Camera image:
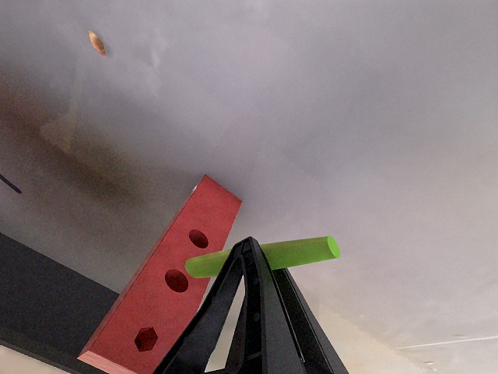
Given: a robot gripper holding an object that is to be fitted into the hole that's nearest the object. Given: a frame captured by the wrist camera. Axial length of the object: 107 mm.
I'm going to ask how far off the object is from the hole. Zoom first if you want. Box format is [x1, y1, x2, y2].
[150, 220, 250, 320]
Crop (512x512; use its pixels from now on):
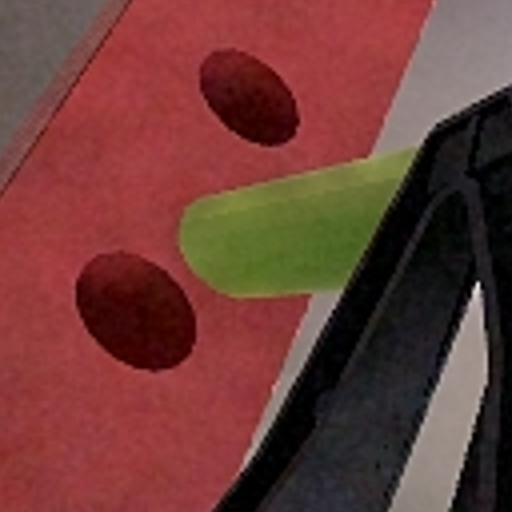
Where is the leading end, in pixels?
(212, 249)
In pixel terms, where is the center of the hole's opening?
(137, 310)
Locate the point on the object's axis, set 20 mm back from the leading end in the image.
(300, 236)
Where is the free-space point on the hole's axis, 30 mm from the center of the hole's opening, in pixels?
(225, 246)
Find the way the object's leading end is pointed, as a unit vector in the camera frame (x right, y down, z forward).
[-0.70, 0.30, 0.65]
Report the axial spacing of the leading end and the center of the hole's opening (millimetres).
26
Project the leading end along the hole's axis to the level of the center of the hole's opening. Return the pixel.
(136, 305)
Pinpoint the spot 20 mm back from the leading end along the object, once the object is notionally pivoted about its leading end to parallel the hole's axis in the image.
(280, 199)
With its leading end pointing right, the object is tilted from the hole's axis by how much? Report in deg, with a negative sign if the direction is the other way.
-10
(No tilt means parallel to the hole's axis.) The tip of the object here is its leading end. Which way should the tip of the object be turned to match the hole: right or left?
Right
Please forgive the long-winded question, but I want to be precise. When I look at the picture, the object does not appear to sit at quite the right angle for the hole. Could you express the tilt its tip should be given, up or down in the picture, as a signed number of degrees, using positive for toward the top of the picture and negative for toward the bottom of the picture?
-11°
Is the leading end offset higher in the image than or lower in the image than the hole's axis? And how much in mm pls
1 mm higher
